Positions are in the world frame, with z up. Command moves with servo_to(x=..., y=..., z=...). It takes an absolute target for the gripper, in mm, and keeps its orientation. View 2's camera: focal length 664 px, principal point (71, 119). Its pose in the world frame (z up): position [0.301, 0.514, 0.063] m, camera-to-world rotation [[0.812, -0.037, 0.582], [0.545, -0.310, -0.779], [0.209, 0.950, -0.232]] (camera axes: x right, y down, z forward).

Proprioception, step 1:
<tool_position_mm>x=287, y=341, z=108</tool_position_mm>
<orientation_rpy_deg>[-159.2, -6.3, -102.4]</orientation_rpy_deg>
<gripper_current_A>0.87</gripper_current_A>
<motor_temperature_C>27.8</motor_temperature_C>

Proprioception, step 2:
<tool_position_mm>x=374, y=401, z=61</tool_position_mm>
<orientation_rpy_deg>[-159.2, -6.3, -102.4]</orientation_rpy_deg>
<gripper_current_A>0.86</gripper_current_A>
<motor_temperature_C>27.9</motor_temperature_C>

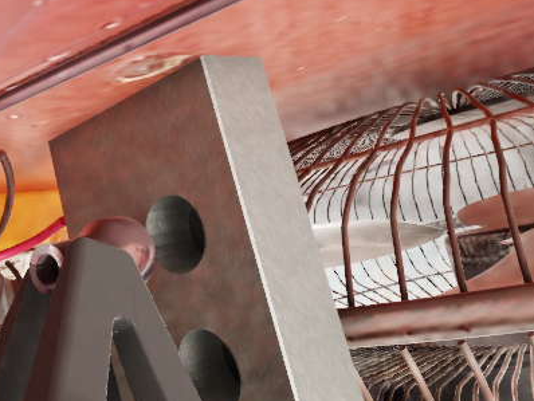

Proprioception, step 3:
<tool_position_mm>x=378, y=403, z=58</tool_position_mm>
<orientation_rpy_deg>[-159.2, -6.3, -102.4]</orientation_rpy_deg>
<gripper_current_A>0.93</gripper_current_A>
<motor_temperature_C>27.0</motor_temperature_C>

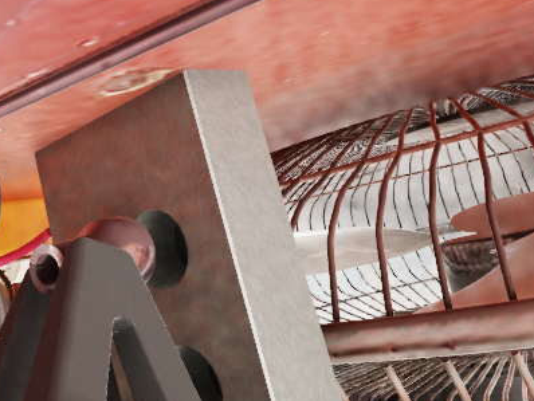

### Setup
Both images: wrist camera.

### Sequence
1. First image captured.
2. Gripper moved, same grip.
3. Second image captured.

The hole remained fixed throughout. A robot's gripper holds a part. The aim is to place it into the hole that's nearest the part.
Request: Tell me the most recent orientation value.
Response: [-159.2, -6.3, -102.4]

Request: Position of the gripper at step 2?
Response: x=374, y=401, z=61

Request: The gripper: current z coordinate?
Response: 58 mm

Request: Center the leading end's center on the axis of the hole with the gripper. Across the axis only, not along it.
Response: servo_to(x=378, y=401, z=59)

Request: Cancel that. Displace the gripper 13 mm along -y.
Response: servo_to(x=378, y=390, z=58)
